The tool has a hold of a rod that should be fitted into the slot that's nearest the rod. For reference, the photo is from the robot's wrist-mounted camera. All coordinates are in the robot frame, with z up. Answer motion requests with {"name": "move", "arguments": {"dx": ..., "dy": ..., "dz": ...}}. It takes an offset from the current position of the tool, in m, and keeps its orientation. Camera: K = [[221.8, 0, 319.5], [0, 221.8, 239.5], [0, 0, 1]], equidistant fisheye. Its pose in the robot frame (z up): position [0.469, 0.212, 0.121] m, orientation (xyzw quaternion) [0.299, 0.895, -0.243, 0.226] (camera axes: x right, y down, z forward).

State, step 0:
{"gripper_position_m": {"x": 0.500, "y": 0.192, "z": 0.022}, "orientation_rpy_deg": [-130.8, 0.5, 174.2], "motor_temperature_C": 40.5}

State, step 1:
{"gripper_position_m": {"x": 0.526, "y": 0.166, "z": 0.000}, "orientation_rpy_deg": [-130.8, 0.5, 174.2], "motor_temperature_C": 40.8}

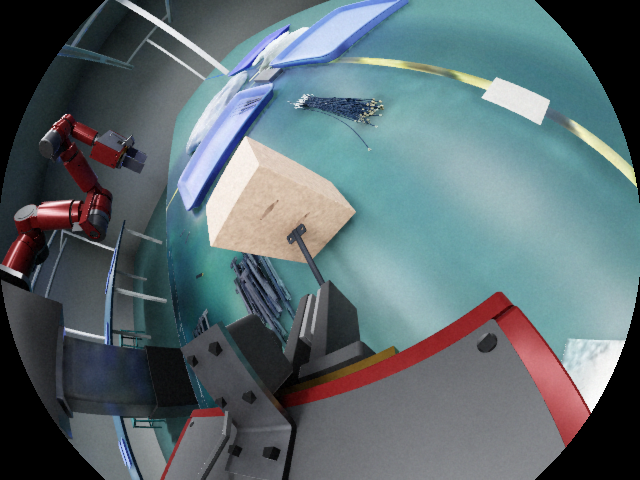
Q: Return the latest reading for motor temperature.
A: 40.8 C
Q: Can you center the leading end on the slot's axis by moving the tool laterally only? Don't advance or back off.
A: {"name": "move", "arguments": {"dx": -0.008, "dy": 0.000, "dz": -0.001}}
